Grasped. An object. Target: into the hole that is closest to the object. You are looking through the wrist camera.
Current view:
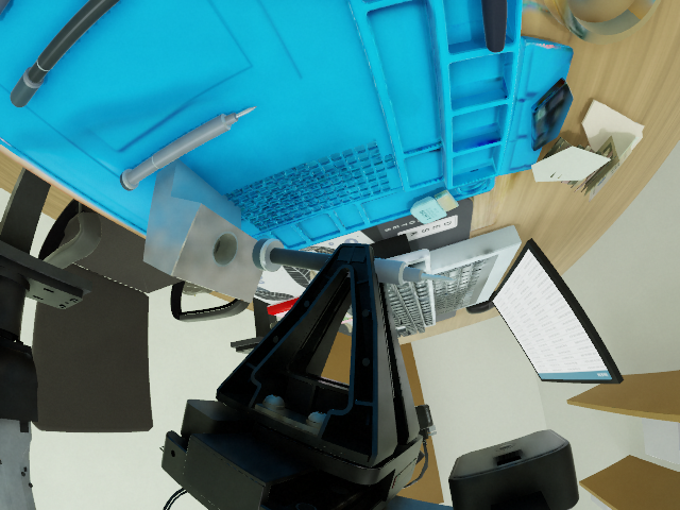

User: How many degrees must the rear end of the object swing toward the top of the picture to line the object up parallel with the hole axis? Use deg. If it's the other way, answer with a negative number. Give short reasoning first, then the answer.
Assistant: Leading end at (263, 253)
50 mm back along its center line: (344, 265)
If it were straight, that would be at (348, 279)
The difference has a component of 11.8 px toward the top of the picture
At about 2.24 px/mm, that's 11.8 / 2.24 = 5.3 mm
Its rear end leans asin(5.3 / 50) = 6° that way, so its leading end points toward the bottom of the picture
=> -6

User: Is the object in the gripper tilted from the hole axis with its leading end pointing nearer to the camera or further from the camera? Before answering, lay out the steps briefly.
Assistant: Leading end at (263, 253)
50 mm back along its center line: (344, 265)
If it were straight, that would be at (348, 279)
The difference has a component of 6.3 px nearer to the camera
At about 0.79 px/mm, that's 6.3 / 0.79 = 8.0 mm
Its rear end leans asin(8.0 / 50) = 9° that way, so its leading end points further from the camera
=> Further

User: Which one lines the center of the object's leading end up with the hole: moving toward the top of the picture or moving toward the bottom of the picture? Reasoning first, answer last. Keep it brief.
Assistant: Leading end at (263, 253), hole at (225, 249)
Gap along the axis ≈ 24.2 mm
Pushed straight in, it lands at (231, 243)
Its miss has a component of 6.8 px toward the top of the picture
Scale that way ≈ 1.76 px/mm
Offset = 6.8 / 1.76 = 3.9 mm
=> Down

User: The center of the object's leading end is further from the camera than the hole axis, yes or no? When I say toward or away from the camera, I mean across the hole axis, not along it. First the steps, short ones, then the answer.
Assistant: Leading end at (263, 253), hole at (225, 249)
Gap along the axis ≈ 24.2 mm
Pushed straight in, it lands at (231, 243)
Its miss has a component of 3.7 px further from the camera
Scale that way ≈ 1.17 px/mm
Offset = 3.7 / 1.17 = 3.2 mm
=> Yes
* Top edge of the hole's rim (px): (230, 233)
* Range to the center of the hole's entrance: 17.8 cm
